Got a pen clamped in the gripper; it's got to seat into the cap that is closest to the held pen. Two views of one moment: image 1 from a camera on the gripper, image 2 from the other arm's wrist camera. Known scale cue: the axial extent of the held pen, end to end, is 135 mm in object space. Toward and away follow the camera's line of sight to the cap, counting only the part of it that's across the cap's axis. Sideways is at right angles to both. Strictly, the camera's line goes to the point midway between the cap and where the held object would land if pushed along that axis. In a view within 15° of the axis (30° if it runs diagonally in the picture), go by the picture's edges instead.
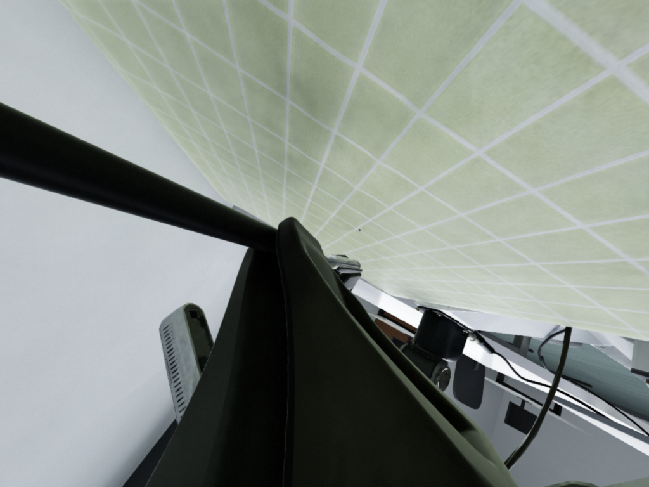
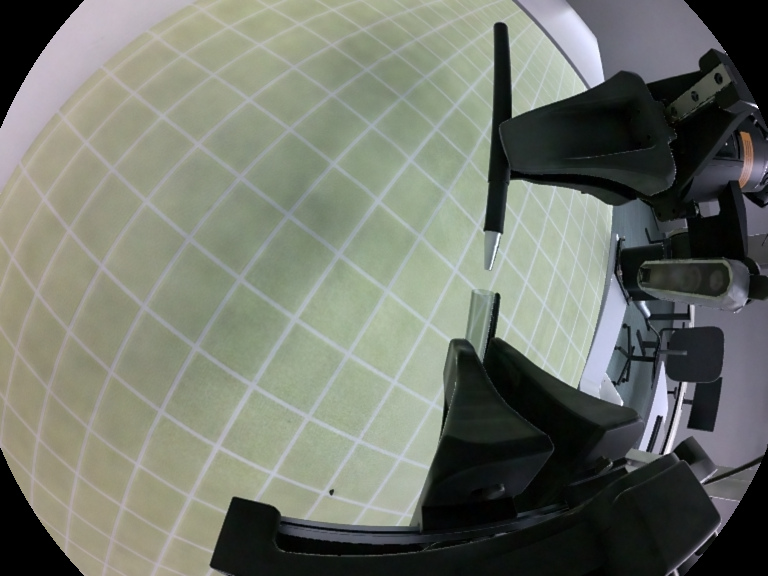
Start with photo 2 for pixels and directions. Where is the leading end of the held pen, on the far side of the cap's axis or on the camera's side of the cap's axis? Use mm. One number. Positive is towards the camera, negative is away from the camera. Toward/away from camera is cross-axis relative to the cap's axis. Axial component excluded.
-1.5
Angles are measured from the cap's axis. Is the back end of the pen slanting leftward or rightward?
It slants rightward.
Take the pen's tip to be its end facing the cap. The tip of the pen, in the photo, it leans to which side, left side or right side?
left
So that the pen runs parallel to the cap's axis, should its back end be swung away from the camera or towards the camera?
towards
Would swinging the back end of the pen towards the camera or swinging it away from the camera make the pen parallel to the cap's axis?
towards
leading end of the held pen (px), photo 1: x=326, y=260
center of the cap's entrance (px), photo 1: x=330, y=261
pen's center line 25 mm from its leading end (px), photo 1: x=309, y=254
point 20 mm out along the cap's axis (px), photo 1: x=314, y=258
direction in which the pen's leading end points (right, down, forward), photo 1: [0.35, 0.20, 0.92]
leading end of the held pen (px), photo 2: x=487, y=270
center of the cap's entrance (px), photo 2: x=483, y=292
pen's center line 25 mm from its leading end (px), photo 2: x=495, y=210
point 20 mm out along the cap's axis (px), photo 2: x=488, y=243
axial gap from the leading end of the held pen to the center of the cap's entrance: 8.9 mm
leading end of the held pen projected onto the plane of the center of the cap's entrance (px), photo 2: x=485, y=291
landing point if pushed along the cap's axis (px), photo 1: x=333, y=261
